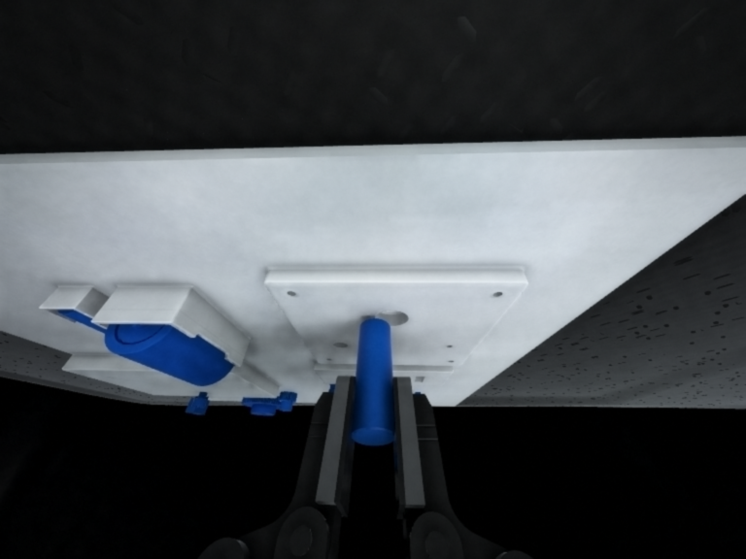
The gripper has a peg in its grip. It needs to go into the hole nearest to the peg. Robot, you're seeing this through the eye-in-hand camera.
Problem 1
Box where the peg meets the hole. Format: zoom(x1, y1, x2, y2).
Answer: zoom(280, 260, 500, 480)
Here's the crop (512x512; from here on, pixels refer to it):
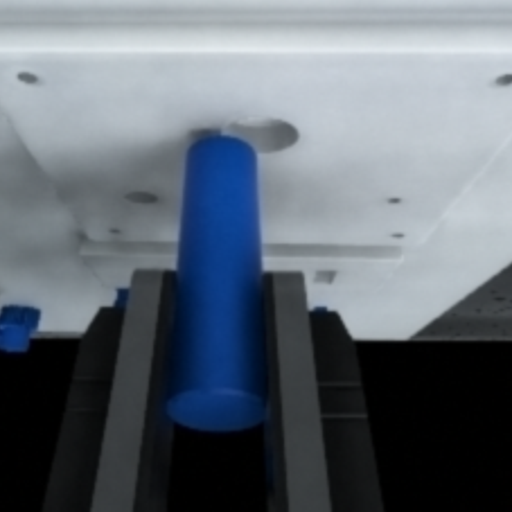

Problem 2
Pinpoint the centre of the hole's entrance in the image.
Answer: [259, 137]

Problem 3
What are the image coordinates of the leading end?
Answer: [221, 158]

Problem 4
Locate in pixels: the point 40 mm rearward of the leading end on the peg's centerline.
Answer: [218, 350]

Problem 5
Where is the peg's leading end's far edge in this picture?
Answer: [222, 181]

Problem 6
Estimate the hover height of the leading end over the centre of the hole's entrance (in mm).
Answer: 6 mm

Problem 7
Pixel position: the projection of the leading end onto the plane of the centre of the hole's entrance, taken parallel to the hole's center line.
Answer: [221, 135]

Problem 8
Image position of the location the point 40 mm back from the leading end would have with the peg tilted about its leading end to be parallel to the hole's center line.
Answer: [216, 369]

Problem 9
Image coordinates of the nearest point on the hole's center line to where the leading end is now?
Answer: [260, 160]

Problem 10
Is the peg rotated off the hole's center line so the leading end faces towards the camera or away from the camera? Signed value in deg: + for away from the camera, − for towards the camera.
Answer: 15

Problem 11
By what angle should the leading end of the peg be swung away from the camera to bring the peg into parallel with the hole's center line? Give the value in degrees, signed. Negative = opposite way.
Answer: -15
